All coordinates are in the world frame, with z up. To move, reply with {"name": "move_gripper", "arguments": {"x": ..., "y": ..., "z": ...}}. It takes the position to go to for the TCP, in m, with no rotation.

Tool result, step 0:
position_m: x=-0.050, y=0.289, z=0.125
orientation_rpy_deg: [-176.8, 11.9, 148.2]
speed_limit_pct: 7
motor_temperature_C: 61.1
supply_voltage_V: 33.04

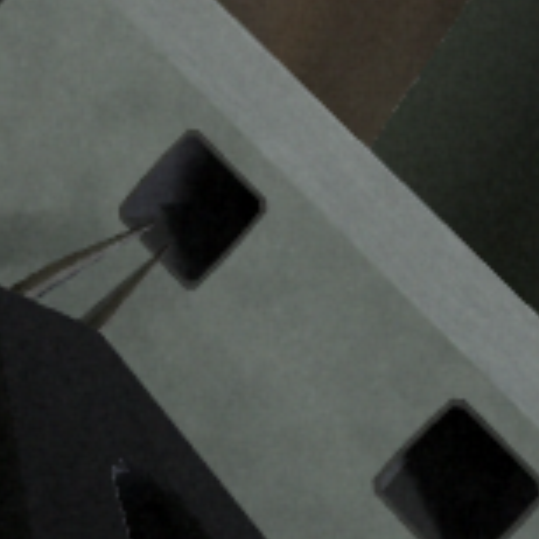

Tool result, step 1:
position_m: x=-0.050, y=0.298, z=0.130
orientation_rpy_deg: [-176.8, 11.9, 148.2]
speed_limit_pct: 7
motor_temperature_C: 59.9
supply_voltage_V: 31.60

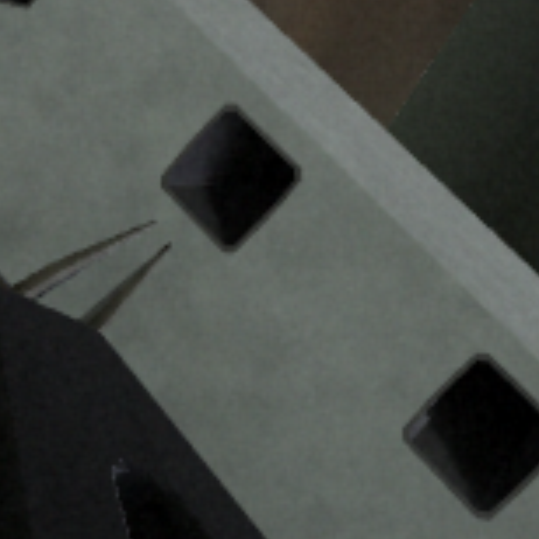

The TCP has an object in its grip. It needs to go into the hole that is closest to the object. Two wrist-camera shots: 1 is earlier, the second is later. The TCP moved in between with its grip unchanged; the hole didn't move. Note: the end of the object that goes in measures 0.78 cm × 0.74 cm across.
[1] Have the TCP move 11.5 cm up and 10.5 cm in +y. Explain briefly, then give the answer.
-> Now at x=-0.050, y=0.298, z=0.130
Move by x=0.000, y=0.105, z=0.115
x: -0.050 + 0.000 = -0.050
y: 0.298 + 0.105 = 0.403
z: 0.130 + 0.115 = 0.245
Final answer: {"name": "move_gripper", "arguments": {"x": -0.050, "y": 0.403, "z": 0.245}}
